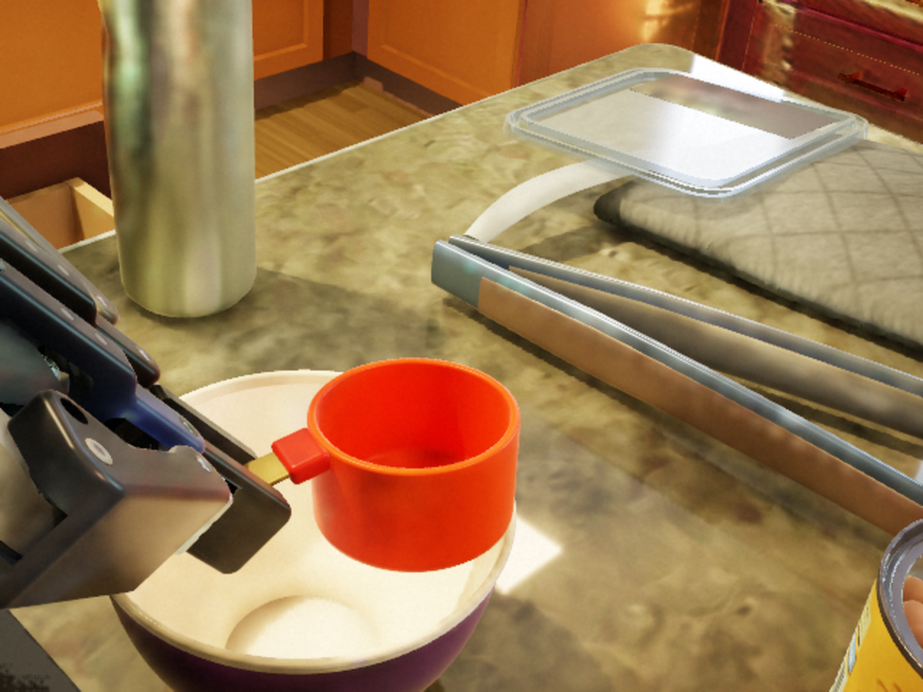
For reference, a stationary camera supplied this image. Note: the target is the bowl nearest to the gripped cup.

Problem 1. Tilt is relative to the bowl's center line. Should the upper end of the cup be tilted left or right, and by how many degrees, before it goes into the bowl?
Right, 3 degrees
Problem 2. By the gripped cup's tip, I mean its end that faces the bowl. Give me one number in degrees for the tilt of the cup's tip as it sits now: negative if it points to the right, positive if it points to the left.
-3°
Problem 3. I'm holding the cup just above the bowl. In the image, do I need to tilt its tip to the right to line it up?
No
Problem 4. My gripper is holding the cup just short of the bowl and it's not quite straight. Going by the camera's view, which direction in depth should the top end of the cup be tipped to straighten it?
Toward the camera
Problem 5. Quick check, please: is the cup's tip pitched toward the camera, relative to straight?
Yes
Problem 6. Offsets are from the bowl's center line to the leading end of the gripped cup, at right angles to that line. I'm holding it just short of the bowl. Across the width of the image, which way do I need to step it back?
To the left.
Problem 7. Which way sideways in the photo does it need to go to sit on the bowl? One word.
left
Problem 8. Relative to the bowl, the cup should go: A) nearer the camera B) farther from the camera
B
